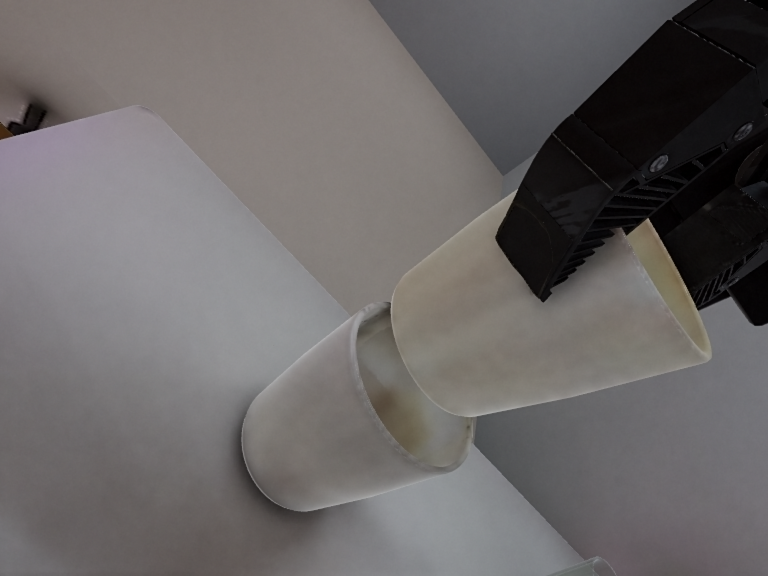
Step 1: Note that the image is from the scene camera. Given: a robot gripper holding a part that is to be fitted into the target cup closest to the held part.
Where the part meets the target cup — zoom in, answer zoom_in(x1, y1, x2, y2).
zoom_in(270, 126, 720, 576)
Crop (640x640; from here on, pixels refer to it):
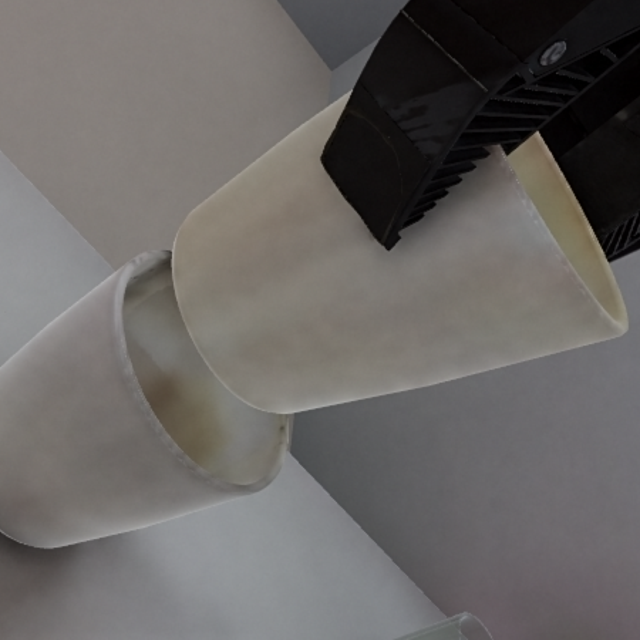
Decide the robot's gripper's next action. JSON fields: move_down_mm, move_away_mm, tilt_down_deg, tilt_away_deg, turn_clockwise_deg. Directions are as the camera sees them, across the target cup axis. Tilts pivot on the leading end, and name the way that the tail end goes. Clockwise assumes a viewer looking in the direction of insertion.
{"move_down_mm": 9.7, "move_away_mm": -2.4, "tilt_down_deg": -4, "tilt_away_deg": 4, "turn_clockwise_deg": 0}
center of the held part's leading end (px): [240, 308]
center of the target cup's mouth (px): [210, 361]
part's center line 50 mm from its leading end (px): [385, 241]
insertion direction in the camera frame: [-0.72, 0.49, 0.49]
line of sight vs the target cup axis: 59°
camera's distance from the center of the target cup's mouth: 22.0 cm
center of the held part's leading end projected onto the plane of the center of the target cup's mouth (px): [199, 332]
